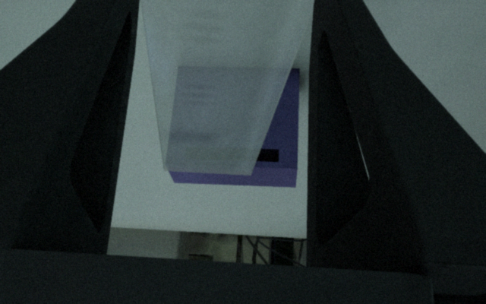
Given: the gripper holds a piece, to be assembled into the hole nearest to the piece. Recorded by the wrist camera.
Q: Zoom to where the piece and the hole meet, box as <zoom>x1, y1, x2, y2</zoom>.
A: <zoom>0, 0, 280, 280</zoom>
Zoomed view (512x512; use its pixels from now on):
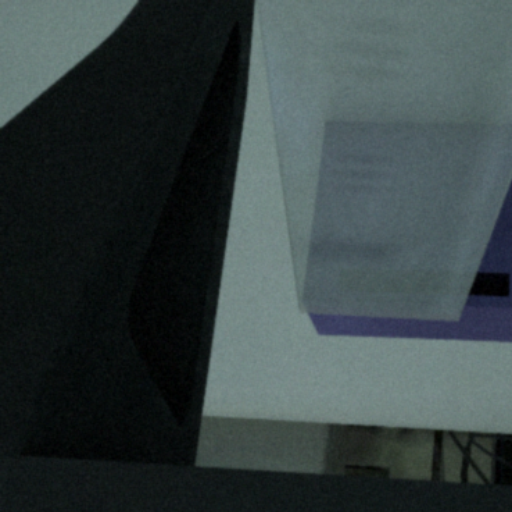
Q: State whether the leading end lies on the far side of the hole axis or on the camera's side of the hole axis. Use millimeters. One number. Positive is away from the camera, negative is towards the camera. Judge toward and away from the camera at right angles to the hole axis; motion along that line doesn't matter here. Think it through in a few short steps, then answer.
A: Leading end at [379, 313], hole at [423, 282]
Gap along the axis ≈ 6.2 mm
Pushed straight in, it lands at [382, 322]
Its miss has a component of 28.7 px towards the camera
Scale that way ≈ 3.28 px/mm
Offset = 28.7 / 3.28 = 8.8 mm
Final answer: -8.8
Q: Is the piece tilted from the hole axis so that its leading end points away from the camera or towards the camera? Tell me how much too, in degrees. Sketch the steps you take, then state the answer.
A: Leading end at [379, 313]
50 mm back along its center line: [387, 246]
If it were straight, that would be at [353, 229]
The difference has a component of 22.8 px towards the camera
At about 3.96 px/mm, that's 22.8 / 3.96 = 5.8 mm
Its tail end leans asin(5.8 / 50) = 7° that way, so its leading end points away from the camera
Final answer: away, 7°
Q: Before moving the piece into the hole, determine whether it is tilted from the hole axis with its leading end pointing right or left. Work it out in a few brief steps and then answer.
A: Leading end at [379, 313]
50 mm back along its center line: [387, 246]
If it were straight, that would be at [353, 229]
The difference has a component of 29.1 px right
At about 4.46 px/mm, that's 29.1 / 4.46 = 6.5 mm
Its tail end leans asin(6.5 / 50) = 7° that way, so its leading end points left
Final answer: left
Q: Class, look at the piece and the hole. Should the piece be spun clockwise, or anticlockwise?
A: clockwise
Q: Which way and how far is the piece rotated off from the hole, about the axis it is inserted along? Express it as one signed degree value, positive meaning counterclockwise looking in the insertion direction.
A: +2°
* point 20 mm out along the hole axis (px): [417, 251]
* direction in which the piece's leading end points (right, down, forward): [-0.10, 0.33, 0.94]
